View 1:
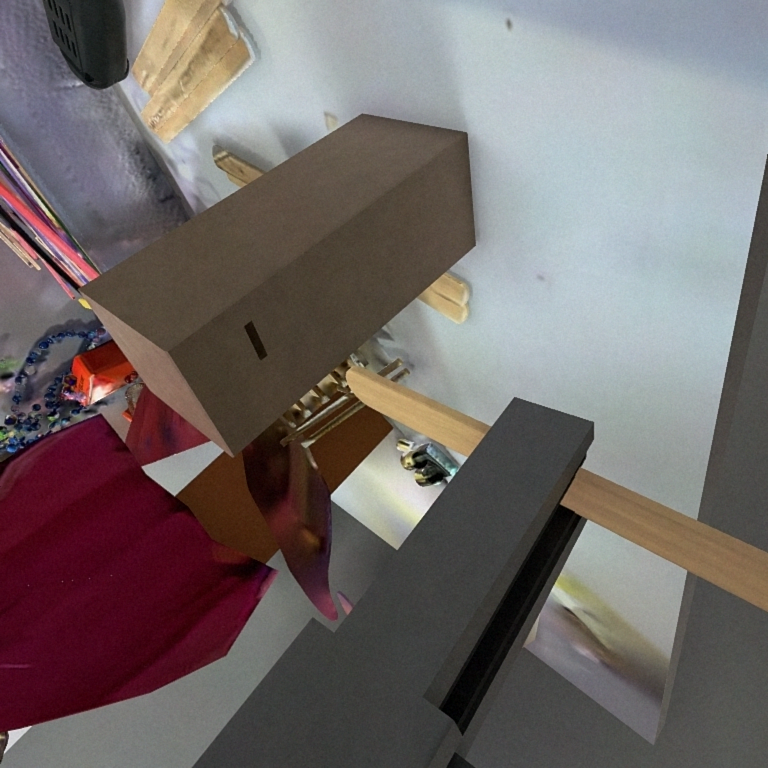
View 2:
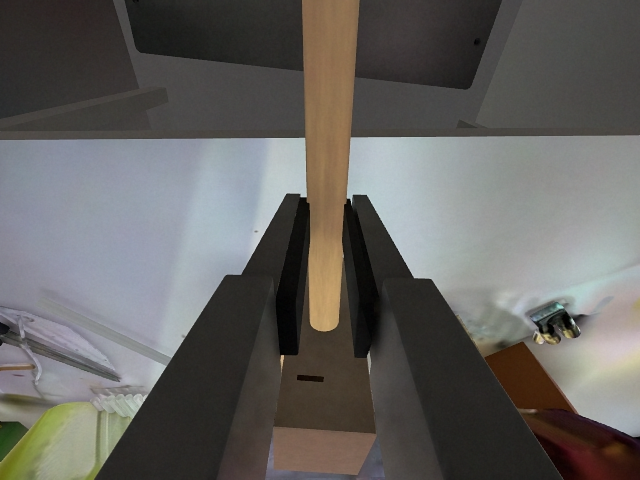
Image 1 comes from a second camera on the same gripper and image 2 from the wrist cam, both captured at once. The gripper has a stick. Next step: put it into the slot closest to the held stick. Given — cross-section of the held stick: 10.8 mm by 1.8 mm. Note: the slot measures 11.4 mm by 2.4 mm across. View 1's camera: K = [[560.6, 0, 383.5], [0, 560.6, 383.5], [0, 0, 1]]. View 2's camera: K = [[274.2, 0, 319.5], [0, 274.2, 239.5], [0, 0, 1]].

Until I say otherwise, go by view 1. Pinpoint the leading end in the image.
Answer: [349, 379]
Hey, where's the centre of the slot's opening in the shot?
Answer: [256, 341]
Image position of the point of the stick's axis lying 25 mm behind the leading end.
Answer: [436, 422]
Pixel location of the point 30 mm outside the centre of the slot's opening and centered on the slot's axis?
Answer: [342, 391]
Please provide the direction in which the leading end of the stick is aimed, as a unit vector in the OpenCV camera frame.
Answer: [-0.71, -0.33, 0.62]
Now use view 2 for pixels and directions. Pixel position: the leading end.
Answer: [323, 330]
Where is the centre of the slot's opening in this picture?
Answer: [310, 378]
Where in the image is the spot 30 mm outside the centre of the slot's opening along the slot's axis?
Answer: [316, 334]
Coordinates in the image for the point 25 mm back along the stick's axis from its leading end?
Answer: [324, 281]
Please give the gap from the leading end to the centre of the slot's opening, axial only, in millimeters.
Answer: 26
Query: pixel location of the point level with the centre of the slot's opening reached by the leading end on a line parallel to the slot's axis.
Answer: [317, 367]
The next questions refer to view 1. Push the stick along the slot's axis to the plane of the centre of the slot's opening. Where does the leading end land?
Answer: [275, 338]
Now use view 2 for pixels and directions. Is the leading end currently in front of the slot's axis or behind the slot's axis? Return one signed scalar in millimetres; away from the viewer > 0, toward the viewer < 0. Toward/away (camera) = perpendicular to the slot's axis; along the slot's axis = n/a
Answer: 5
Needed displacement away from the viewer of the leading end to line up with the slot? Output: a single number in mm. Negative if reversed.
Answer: -5
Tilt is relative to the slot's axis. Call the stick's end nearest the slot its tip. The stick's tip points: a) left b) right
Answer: b
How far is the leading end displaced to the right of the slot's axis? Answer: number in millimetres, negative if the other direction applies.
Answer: 3
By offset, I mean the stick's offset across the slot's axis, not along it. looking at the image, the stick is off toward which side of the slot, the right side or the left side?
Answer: the right side
